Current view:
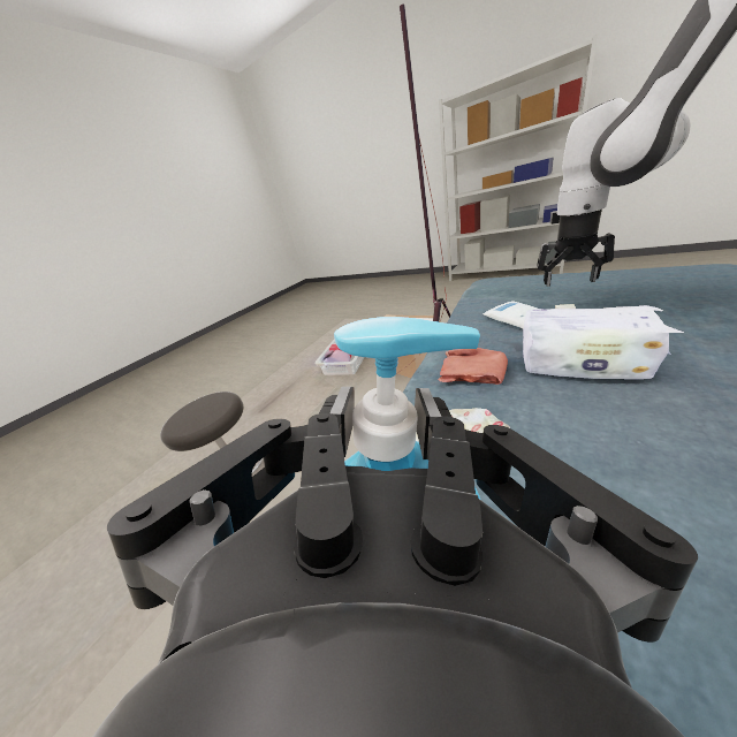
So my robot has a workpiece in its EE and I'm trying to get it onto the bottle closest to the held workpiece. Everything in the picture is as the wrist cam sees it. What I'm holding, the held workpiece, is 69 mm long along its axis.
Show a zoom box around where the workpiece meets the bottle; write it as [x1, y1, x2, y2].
[270, 280, 500, 510]
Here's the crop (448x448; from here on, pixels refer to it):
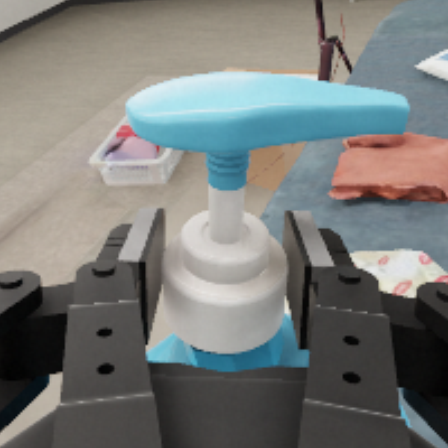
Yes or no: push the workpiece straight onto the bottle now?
No. Swing the workpiece's top 11.5 deg left, pivoting on its bottom. Then guide it straight on.
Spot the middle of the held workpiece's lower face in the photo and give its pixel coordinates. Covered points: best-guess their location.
[223, 305]
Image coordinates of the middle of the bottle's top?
[227, 316]
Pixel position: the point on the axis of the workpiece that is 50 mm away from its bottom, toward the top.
[227, 156]
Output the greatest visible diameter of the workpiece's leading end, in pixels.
121 px
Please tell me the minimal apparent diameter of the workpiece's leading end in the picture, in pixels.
87 px
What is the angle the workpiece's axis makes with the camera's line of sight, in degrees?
45.5 deg
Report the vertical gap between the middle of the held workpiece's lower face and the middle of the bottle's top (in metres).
0.004 m
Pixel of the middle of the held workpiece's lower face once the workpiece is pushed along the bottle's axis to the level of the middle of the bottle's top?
[225, 315]
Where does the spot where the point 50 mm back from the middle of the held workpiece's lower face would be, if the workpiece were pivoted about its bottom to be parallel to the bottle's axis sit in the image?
[187, 161]
